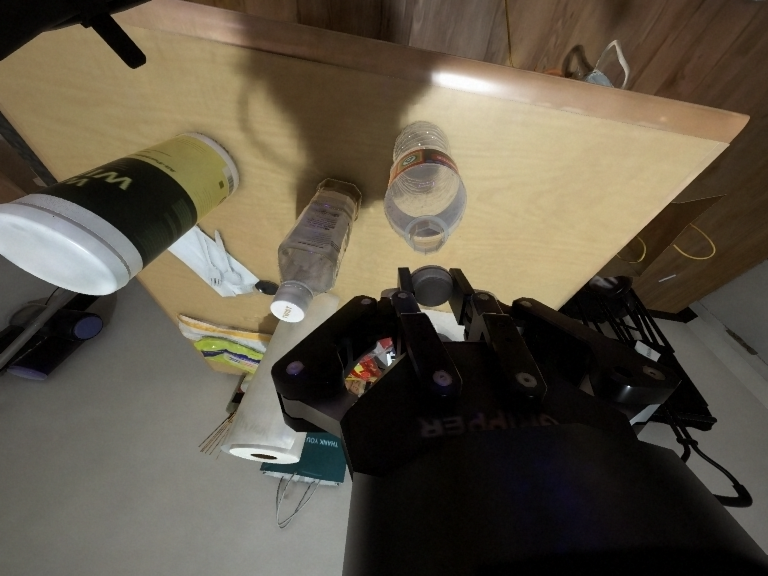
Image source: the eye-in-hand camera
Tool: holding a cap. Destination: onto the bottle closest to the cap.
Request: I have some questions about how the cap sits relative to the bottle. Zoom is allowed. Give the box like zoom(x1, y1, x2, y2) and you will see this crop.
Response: zoom(390, 200, 510, 320)
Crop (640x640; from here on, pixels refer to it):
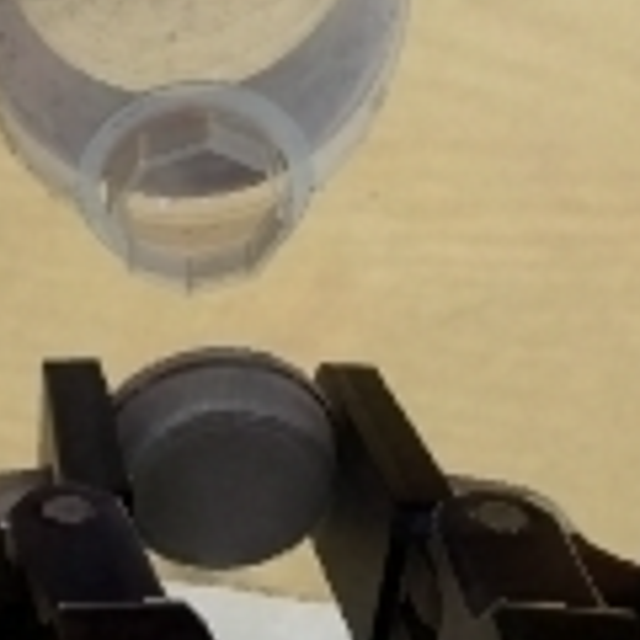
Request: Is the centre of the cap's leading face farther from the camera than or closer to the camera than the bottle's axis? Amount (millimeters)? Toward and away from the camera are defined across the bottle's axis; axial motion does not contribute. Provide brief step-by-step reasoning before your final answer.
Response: Leading end at [210, 440], bottle at [199, 223]
Gap along the axis ≈ 24.3 mm
Pushed straight on, it lands at [202, 318]
Its miss has a component of 95.3 px farther from the camera
Scale that way ≈ 6.07 px/mm
Offset = 95.3 / 6.07 = 15.7 mm
Answer: 15.7 mm farther
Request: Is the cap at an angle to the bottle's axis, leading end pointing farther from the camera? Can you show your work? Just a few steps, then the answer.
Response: If it were straight, the cap would be seen about 44° from end-on
It's seen about 36° from end-on
Its rear end leans 44 - 36 = 8° closer to the camera, so its leading end points farther from the camera
Answer: yes
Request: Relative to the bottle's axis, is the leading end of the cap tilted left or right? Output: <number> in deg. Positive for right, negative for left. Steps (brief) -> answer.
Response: Leading end at [210, 440]
10 mm back along its center line: [221, 488]
If it were straight, that would be at [213, 499]
The difference has a component of 8.5 px right
At about 8.58 px/mm, that's 8.5 / 8.58 = 1.0 mm
Its rear end leans asin(1.0 / 10) = 6° that way, so its leading end points left
Answer: -6
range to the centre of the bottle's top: 17.3 cm
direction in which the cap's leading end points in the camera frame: [0.02, -0.58, 0.81]
